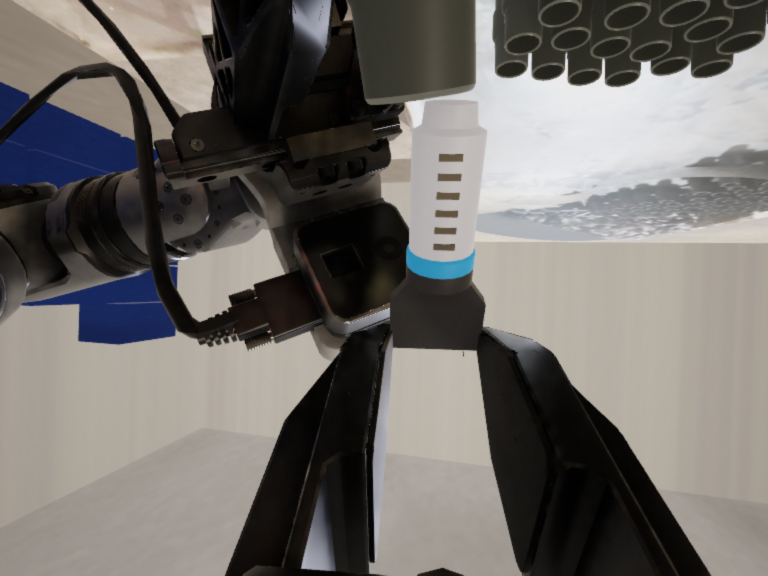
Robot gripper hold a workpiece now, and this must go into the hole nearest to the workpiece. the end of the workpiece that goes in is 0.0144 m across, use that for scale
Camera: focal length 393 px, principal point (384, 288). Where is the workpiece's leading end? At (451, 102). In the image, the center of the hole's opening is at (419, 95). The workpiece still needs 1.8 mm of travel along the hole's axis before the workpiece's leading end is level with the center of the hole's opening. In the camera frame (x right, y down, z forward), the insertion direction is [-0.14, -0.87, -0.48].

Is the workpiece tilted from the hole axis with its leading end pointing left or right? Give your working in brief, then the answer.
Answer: Leading end at (451, 102)
50 mm back along its center line: (435, 319)
If it were straight, that would be at (462, 321)
The difference has a component of 26.8 px left
At about 4.03 px/mm, that's 26.8 / 4.03 = 6.7 mm
Its back end leans asin(6.7 / 50) = 8° that way, so its leading end points right
So: Right
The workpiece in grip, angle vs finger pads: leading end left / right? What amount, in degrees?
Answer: 0 degrees
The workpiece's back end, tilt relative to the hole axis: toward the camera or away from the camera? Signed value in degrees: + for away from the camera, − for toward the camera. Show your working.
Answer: Leading end at (451, 102)
50 mm back along its center line: (435, 319)
If it were straight, that would be at (462, 321)
The difference has a component of 2.0 px away from the camera
At about 2.24 px/mm, that's 2.0 / 2.24 = 0.9 mm
Its back end leans asin(0.9 / 50) = 1° that way, so its leading end points toward the camera
So: 1
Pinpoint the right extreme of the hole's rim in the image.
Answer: (469, 88)
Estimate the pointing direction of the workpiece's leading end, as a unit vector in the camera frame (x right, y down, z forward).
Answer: [-0.01, -0.86, -0.51]
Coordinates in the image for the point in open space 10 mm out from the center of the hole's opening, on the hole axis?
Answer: (424, 150)
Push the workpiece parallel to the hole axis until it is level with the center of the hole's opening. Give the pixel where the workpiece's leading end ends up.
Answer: (450, 91)
